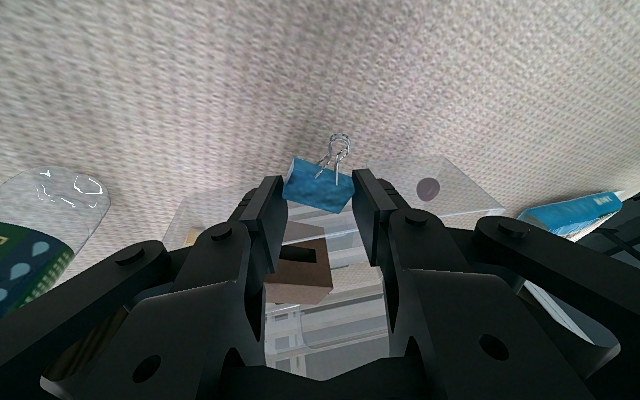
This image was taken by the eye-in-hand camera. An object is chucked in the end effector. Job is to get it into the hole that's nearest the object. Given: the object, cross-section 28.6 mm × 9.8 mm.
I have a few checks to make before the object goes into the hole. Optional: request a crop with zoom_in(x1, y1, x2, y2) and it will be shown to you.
zoom_in(150, 90, 400, 340)
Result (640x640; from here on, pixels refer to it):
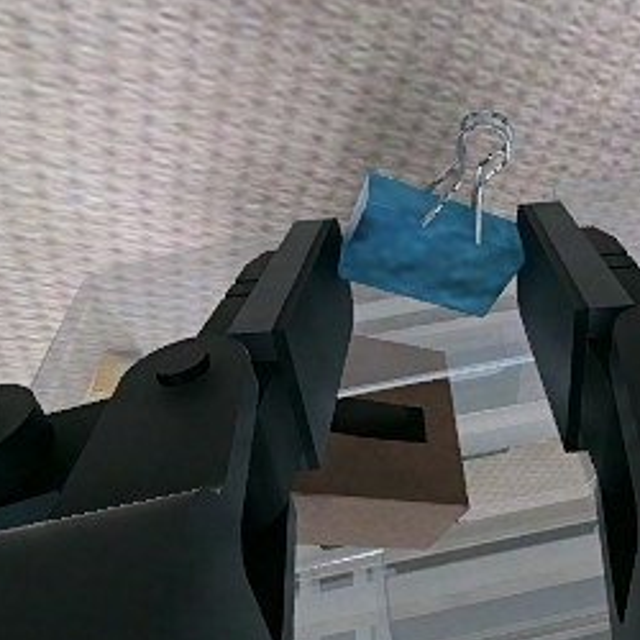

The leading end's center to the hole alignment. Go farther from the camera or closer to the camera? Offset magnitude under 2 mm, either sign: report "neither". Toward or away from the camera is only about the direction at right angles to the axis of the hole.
Farther

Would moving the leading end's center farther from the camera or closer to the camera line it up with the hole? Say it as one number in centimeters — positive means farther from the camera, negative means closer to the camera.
1.8

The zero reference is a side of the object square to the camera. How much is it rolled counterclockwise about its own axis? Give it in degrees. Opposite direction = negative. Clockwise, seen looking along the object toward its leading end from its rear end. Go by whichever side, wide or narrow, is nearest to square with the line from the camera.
20

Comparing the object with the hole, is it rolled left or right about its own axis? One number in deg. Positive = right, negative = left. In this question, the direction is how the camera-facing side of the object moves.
-4

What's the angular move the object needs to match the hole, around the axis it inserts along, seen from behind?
4 degrees counterclockwise

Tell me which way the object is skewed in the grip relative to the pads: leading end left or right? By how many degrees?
Left, 28 deg
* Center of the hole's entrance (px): (375, 419)
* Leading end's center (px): (411, 282)
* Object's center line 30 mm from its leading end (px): (487, 146)
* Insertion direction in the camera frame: [-0.40, 0.69, 0.60]
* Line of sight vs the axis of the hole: 37 deg
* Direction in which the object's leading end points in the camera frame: [-0.41, 0.69, 0.60]
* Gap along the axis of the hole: 6.4 cm
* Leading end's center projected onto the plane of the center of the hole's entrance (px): (319, 451)
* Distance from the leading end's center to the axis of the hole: 2.0 cm
